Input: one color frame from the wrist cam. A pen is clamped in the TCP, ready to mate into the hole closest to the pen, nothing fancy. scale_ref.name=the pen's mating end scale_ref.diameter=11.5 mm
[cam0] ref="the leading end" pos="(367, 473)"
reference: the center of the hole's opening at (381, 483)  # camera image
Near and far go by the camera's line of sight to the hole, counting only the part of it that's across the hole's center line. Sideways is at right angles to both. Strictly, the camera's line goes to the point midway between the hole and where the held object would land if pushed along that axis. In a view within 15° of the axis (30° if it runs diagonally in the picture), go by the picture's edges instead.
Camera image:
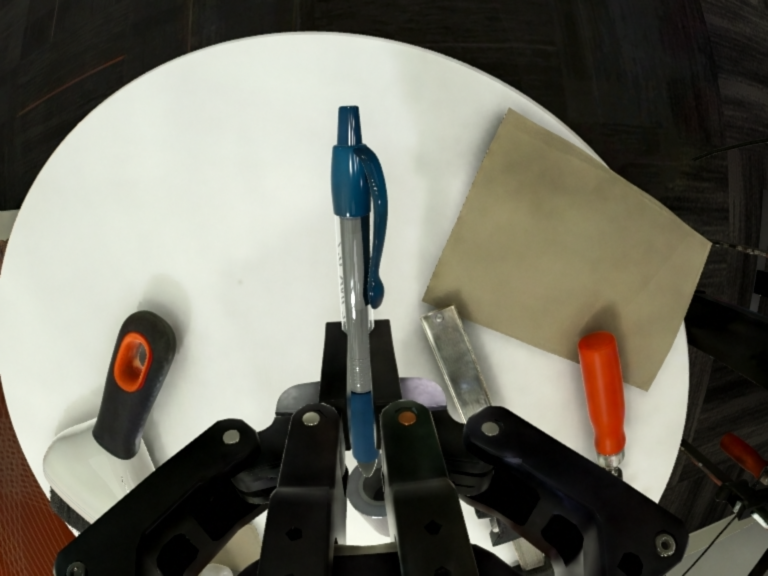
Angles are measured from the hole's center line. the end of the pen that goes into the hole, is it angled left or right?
left

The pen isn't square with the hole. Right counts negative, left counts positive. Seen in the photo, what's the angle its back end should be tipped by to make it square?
16°

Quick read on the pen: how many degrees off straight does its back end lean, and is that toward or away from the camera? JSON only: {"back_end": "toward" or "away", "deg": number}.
{"back_end": "away", "deg": 2}

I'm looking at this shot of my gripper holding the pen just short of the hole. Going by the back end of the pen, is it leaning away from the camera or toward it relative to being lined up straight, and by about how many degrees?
Away from the camera, 2°

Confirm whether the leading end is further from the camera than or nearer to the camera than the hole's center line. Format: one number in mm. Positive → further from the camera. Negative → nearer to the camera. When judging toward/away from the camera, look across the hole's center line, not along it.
3.9

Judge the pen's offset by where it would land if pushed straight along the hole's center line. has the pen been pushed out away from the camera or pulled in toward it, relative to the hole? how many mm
pushed out away from the camera, 3.9 mm

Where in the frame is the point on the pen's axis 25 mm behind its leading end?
(365, 438)

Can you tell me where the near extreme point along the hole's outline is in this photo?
(390, 498)

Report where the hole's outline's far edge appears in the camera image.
(372, 470)

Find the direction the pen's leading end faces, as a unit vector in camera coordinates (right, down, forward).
[0.01, 0.89, 0.46]

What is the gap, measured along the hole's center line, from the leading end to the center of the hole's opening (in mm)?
8.1

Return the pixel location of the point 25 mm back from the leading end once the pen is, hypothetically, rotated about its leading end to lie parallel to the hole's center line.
(350, 446)
